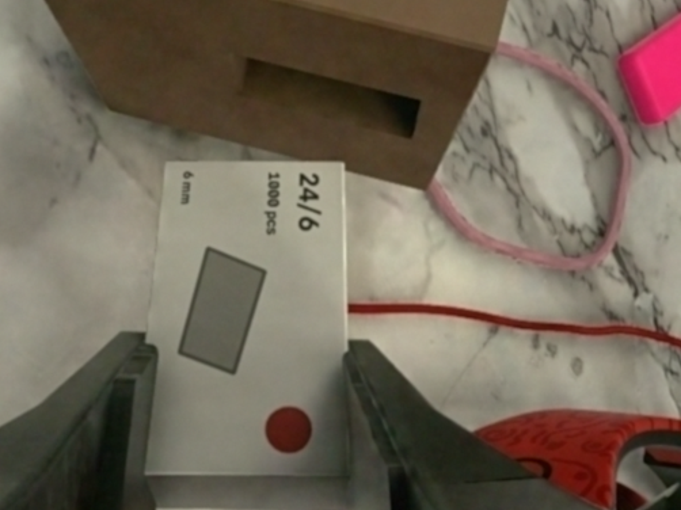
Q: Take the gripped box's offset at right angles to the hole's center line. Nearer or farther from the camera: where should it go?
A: farther
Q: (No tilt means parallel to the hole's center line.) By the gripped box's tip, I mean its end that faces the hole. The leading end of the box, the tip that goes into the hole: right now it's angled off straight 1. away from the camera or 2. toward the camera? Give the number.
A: 1
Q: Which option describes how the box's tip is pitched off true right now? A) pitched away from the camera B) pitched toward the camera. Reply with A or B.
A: A
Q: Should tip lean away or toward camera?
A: toward
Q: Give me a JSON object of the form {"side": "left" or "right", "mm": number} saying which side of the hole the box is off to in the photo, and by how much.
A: {"side": "left", "mm": 7.4}
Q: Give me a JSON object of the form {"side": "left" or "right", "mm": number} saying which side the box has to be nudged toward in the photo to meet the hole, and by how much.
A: {"side": "right", "mm": 7.4}
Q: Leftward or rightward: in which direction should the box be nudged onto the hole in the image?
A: Rightward
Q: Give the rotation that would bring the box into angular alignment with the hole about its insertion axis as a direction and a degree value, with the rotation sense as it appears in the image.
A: clockwise 2 deg
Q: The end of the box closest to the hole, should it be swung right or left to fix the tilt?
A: It should be swung right.
